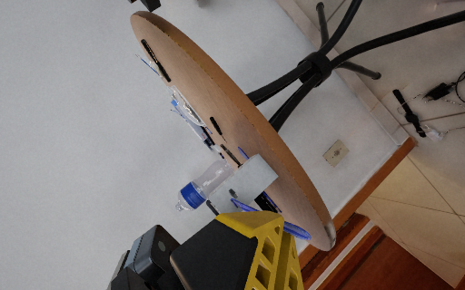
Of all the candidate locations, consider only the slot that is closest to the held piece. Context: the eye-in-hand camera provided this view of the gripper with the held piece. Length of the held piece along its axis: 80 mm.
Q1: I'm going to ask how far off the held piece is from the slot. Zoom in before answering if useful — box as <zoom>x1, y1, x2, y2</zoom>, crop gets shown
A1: <zoom>190, 140, 290, 240</zoom>
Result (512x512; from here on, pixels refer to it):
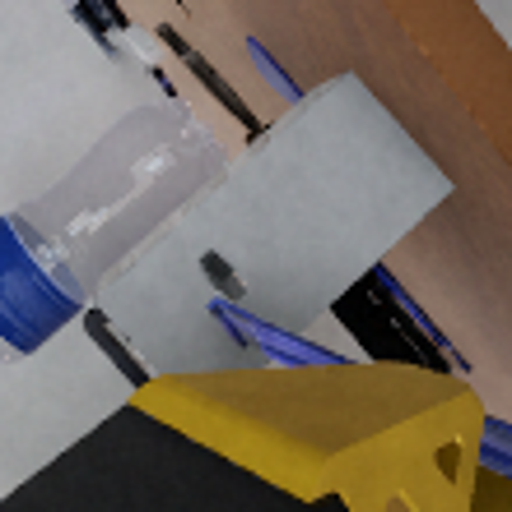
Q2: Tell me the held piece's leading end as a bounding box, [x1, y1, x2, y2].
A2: [204, 294, 247, 347]
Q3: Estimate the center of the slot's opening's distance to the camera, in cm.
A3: 20.7 cm
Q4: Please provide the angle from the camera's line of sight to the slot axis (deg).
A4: 8
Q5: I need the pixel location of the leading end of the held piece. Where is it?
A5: (226, 321)
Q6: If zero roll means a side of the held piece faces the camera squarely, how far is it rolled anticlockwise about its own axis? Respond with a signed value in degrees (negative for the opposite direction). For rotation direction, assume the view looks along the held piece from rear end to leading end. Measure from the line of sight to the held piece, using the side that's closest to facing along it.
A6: -22
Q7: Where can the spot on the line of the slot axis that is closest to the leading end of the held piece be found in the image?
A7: (236, 299)
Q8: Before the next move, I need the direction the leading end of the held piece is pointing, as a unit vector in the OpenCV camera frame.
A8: [-0.52, 0.03, 0.85]
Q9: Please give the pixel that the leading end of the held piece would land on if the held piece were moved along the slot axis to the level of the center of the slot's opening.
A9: (214, 294)
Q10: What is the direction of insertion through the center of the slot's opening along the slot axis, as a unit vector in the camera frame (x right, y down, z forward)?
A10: [-0.07, 0.15, 0.99]
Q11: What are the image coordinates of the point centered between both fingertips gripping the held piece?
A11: (453, 406)
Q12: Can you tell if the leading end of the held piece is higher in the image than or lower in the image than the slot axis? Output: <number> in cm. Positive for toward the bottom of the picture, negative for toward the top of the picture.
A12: 0.40
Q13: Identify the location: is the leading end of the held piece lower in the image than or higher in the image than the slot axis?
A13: Lower
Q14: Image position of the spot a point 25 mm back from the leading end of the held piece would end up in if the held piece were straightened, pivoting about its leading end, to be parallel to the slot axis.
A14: (239, 348)
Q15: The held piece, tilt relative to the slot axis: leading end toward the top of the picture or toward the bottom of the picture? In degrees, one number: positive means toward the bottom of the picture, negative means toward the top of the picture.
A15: -6
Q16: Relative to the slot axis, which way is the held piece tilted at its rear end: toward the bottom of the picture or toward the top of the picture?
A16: Down
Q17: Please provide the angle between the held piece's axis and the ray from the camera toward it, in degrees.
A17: 35
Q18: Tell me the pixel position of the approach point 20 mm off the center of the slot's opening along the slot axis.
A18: (230, 288)
